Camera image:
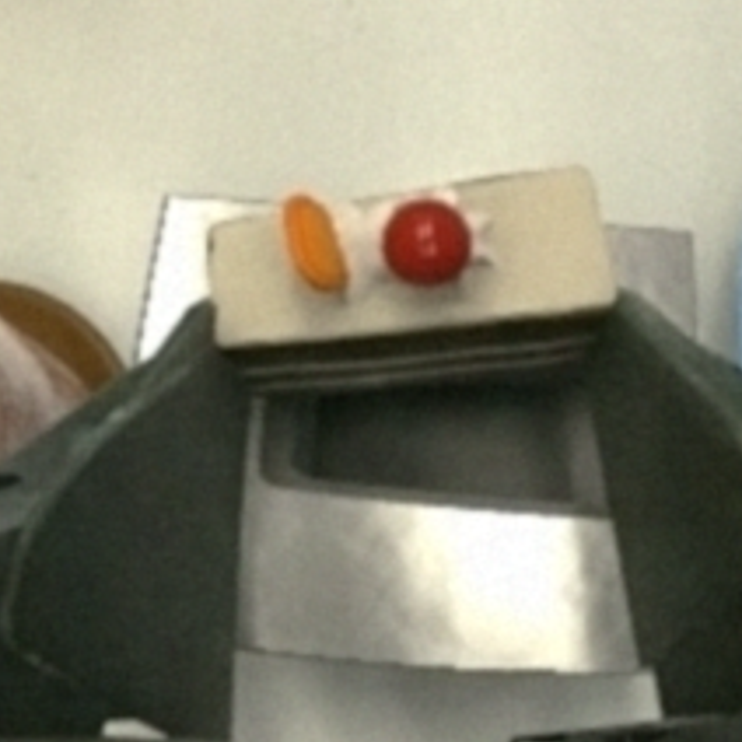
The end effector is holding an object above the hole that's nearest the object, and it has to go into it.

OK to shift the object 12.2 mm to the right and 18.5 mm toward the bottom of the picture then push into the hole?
No. Twist the object 12° clockwise, as seen from its rear end. Then make that move, and push it straight in.
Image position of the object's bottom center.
(408, 324)
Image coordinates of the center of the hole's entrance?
(469, 423)
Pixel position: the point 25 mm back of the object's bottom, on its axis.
(408, 279)
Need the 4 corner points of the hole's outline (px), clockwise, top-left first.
(305, 334), (639, 357), (638, 506), (288, 484)
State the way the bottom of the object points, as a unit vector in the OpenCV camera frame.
[-0.05, 0.41, 0.91]
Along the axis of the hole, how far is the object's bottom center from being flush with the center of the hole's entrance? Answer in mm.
Unclear when looking along the axis: probably 0 to 14 mm. A side view would help.
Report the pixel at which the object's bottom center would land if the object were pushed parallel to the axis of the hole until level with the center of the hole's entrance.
(409, 333)
